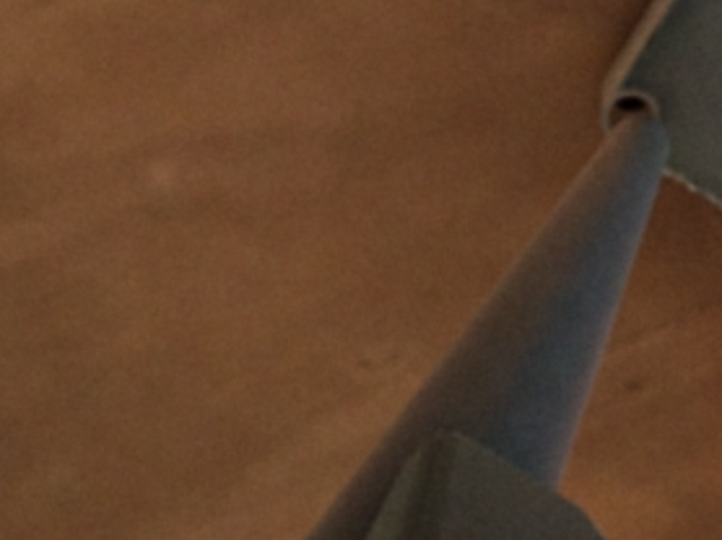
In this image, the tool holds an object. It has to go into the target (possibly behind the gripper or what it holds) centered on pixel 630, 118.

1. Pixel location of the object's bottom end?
x=644, y=136
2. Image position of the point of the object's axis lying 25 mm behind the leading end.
x=636, y=150
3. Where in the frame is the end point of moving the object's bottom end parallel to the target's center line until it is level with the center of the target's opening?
x=643, y=131
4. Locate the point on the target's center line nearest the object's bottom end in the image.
x=629, y=122
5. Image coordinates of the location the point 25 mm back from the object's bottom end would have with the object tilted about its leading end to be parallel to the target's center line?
x=644, y=152
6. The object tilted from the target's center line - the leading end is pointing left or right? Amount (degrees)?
4° right
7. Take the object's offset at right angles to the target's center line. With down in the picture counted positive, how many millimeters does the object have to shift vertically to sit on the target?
-3.9 mm
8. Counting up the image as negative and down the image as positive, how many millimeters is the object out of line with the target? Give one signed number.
+3.9 mm
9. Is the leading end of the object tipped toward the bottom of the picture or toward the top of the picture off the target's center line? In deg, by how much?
1° down
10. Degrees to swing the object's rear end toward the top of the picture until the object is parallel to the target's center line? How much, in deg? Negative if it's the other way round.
-1
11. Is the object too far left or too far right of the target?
right
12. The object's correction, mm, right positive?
-3.8 mm
